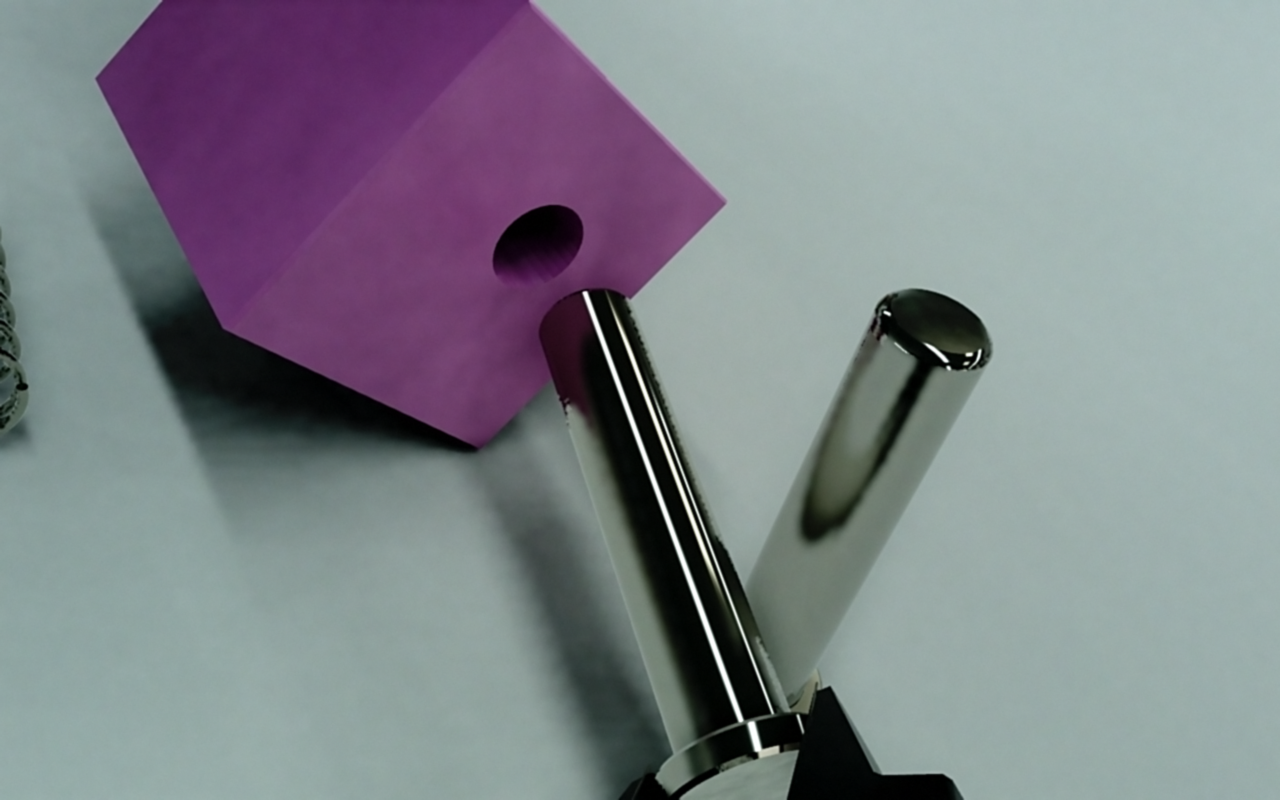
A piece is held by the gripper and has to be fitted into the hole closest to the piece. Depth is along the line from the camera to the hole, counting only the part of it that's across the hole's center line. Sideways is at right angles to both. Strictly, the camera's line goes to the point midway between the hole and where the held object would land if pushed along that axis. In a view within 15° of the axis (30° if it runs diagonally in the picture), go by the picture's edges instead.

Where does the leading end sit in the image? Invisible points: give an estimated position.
[584, 316]
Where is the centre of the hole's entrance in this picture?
[538, 247]
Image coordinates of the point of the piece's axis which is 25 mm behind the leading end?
[646, 490]
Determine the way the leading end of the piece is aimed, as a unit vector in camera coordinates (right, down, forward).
[-0.29, -0.78, 0.56]
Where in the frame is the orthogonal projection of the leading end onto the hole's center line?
[582, 303]
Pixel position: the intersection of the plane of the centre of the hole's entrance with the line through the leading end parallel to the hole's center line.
[541, 261]
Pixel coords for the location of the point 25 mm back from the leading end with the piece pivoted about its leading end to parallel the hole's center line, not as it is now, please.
[697, 461]
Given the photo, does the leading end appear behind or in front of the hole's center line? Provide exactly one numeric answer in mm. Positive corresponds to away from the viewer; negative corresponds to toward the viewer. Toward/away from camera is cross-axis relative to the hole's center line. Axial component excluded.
+2.3
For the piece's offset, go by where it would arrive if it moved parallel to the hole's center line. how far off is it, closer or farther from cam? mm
farther, 2.3 mm
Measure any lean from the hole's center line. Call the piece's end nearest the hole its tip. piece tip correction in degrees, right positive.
-14
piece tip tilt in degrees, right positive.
14
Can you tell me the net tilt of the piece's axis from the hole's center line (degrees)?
14
